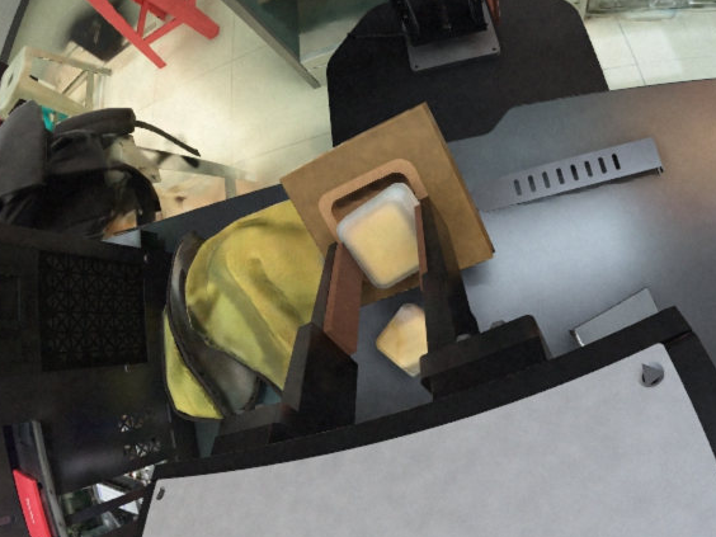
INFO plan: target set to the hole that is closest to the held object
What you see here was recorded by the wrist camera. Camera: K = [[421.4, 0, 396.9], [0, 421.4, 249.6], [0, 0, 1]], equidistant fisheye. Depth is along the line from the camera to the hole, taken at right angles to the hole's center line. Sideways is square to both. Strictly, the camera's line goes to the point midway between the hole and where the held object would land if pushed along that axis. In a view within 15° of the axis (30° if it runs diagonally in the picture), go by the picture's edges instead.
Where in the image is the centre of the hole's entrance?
(383, 224)

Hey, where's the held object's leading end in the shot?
(392, 233)

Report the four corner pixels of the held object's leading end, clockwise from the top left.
(338, 220), (402, 177), (449, 245), (383, 283)

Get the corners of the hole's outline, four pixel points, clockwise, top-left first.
(326, 204), (402, 167), (441, 245), (367, 275)

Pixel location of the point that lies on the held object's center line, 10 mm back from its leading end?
(388, 240)

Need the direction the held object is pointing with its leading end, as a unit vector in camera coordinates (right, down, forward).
[0.16, -0.35, 0.92]

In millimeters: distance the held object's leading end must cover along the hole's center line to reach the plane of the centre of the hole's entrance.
5.4 mm

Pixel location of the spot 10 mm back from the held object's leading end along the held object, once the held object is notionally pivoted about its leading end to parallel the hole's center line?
(389, 242)

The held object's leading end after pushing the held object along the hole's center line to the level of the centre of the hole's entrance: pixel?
(394, 228)

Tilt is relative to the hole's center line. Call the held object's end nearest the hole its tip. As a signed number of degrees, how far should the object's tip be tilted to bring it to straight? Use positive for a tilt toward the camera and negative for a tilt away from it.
+4°

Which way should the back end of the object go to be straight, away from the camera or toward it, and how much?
Away from the camera, 4 degrees.

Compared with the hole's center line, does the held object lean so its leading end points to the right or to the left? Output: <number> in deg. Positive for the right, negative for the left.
2

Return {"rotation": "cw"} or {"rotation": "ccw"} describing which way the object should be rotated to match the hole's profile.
{"rotation": "cw"}

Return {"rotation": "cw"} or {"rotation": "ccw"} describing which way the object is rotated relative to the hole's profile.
{"rotation": "ccw"}

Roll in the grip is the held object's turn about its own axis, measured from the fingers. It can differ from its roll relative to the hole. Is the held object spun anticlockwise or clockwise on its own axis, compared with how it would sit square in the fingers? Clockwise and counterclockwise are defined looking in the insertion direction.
Anticlockwise
